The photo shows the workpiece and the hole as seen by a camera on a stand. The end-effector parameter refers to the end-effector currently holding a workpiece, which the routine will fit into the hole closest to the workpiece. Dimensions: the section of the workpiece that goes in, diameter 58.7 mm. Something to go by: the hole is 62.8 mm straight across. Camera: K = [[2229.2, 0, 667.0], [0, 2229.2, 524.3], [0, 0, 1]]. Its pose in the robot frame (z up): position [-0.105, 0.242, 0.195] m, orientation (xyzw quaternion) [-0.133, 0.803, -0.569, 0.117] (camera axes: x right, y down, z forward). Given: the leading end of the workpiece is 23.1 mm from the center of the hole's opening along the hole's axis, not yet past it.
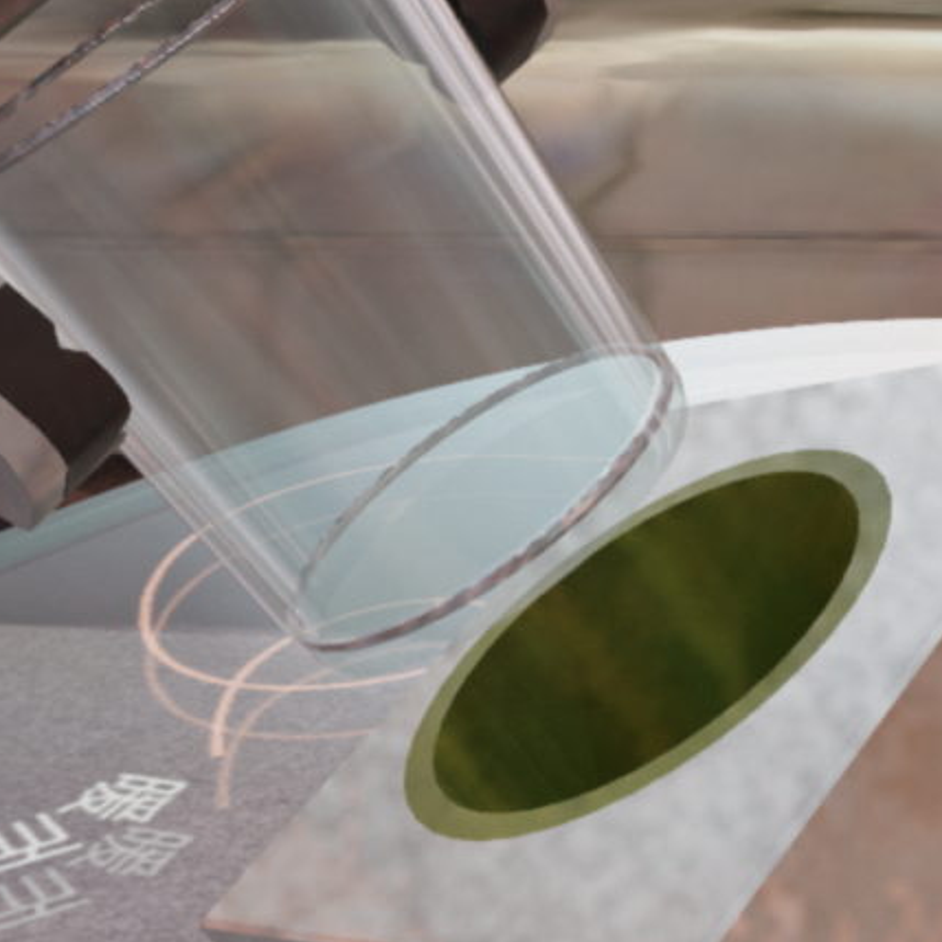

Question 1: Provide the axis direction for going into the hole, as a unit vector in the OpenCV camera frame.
[0.54, 0.76, 0.37]

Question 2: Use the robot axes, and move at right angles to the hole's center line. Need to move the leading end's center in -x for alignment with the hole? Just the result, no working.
Yes

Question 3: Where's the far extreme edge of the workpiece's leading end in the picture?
x=459, y=463

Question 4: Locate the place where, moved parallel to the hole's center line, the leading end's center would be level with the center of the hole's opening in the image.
x=604, y=662

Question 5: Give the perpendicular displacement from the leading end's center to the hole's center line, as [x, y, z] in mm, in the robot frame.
[-3.7, -3.4, 3.0]

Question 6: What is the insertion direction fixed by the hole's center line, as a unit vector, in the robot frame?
[-0.43, -0.28, -0.86]

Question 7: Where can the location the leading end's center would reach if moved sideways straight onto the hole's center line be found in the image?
x=537, y=491

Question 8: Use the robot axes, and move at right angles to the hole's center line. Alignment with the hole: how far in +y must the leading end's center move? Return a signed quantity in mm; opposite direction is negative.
-3.4

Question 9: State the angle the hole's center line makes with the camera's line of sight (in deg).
66 degrees

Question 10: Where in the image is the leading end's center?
x=499, y=521

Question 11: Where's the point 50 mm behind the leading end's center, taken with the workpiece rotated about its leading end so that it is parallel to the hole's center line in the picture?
x=248, y=184

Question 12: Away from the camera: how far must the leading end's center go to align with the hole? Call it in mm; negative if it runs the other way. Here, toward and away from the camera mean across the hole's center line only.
0.6

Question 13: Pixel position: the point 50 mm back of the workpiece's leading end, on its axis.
x=247, y=186

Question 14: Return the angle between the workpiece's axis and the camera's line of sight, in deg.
70 degrees

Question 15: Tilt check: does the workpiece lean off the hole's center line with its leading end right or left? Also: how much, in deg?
0 degrees
